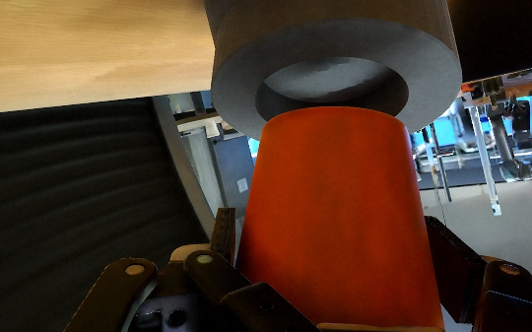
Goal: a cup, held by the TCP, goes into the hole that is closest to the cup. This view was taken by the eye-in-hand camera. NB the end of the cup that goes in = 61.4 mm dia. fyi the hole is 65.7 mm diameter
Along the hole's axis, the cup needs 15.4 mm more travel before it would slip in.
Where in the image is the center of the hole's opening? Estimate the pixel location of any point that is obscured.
x=328, y=103
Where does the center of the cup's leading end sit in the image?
x=332, y=126
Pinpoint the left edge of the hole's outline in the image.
x=255, y=107
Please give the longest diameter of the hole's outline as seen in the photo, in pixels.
155
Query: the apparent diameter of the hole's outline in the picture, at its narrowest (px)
79
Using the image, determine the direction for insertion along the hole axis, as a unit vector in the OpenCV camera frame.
[0.06, -0.90, 0.43]
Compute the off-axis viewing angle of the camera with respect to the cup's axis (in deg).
73
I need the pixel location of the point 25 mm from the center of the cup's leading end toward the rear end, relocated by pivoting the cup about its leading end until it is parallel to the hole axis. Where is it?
x=334, y=184
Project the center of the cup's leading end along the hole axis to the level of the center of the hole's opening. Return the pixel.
x=330, y=94
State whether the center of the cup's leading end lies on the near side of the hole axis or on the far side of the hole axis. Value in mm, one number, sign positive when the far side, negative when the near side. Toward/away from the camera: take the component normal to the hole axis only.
-7.6
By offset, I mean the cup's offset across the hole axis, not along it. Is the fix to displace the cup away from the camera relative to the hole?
Yes
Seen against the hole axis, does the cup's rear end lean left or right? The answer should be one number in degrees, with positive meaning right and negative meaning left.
-3
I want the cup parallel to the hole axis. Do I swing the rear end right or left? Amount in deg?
3 degrees right
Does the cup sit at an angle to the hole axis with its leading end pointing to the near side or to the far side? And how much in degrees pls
11 degrees to the near side
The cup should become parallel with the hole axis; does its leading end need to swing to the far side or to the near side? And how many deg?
11 degrees to the far side
